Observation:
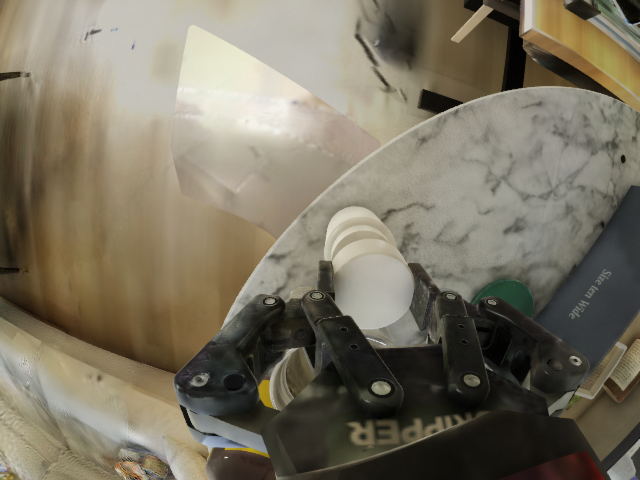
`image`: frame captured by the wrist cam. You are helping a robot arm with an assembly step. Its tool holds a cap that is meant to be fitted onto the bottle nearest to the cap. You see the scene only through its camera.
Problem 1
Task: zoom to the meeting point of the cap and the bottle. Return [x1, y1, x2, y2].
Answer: [320, 210, 450, 340]
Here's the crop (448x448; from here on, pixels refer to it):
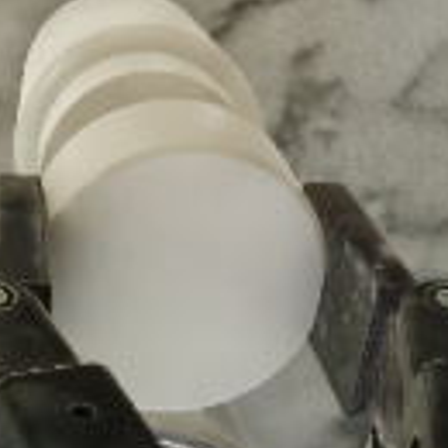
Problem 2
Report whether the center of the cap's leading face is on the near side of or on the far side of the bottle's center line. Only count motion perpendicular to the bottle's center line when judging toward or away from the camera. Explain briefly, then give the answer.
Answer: Leading end at (166, 231), bottle at (152, 184)
Gap along the axis ≈ 18.8 mm
Pushed straight on, it lands at (155, 197)
Its miss has a component of 13.8 px to the far side
Scale that way ≈ 5.3 px/mm
Offset = 13.8 / 5.3 = 2.6 mm
=> far side
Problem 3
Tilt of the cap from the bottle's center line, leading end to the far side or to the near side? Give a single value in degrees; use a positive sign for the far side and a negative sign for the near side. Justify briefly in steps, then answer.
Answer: If it were straight, the cap would be seen about 20° from end-on
It's seen about 29° from end-on
Its back end leans 29 - 20 = 9° to the far side, so its leading end points to the near side
=> -9
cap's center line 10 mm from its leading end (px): (175, 260)
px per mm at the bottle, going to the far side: 5.3
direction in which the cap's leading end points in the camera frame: [-0.01, -0.35, 0.94]
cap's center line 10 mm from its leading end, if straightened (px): (172, 252)
